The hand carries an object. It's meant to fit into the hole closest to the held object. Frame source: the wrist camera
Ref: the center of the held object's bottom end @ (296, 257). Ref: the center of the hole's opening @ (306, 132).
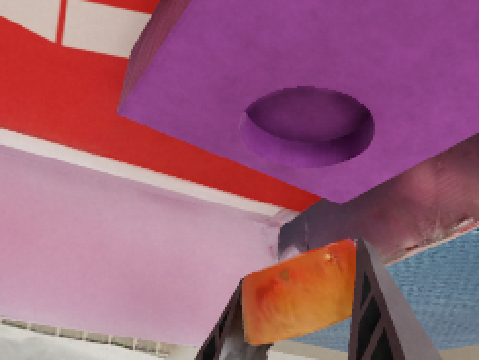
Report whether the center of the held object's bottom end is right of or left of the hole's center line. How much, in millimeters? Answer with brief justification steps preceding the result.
Leading end at (296, 257), hole at (306, 132)
Gap along the axis ≈ 37.4 mm
Pushed straight in, it lands at (301, 138)
Its miss has a component of 4.8 px left
Scale that way ≈ 3.44 px/mm
Offset = 4.8 / 3.44 = 1.4 mm
Final answer: Left, 1.4 mm
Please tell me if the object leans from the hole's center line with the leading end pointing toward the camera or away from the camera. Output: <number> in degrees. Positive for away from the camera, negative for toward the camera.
-23
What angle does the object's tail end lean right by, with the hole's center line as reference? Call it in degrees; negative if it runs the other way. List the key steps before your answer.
Leading end at (296, 257)
10 mm back along its center line: (309, 292)
If it were straight, that would be at (294, 293)
The difference has a component of 14.8 px right
At about 3.86 px/mm, that's 14.8 / 3.86 = 3.8 mm
Its tail end leans asin(3.8 / 10) = 22° that way, so its leading end points left
Final answer: 22
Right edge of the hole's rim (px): (374, 134)
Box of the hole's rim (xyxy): [239, 86, 375, 167]
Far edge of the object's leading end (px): (288, 258)
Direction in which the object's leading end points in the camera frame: [-0.34, -0.94, 0.03]
